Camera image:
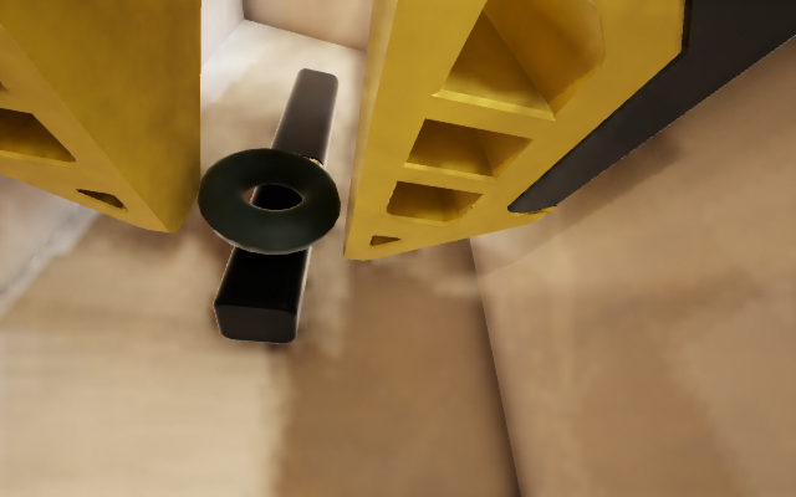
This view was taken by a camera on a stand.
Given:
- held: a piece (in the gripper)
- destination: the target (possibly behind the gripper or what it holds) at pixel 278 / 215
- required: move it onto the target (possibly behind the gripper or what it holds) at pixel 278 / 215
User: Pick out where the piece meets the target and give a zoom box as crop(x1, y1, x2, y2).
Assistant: crop(100, 110, 450, 460)
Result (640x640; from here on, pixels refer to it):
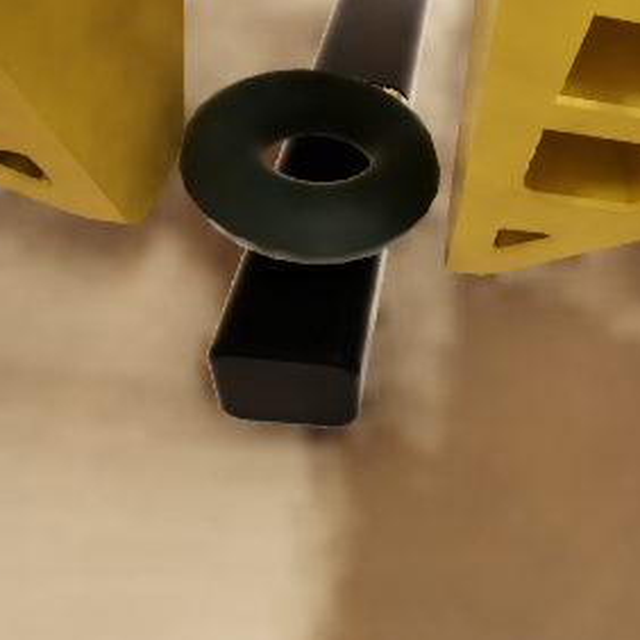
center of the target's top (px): (327, 192)
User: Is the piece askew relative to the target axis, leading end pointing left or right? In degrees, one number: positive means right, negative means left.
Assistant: 0
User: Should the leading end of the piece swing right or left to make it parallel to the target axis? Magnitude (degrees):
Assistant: 0 degrees
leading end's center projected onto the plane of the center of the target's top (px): (318, 211)
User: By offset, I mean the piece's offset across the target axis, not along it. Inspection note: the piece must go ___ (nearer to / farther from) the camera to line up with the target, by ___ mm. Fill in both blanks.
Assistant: Farther from, 3.1 mm
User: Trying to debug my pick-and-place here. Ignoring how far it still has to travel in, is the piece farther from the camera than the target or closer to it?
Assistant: Closer
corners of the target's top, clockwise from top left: (308, 73), (406, 90), (353, 362), (206, 347)
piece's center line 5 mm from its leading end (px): (316, 146)
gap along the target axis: 4.6 mm
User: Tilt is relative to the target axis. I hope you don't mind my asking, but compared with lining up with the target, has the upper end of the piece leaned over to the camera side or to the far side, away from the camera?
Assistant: Far side
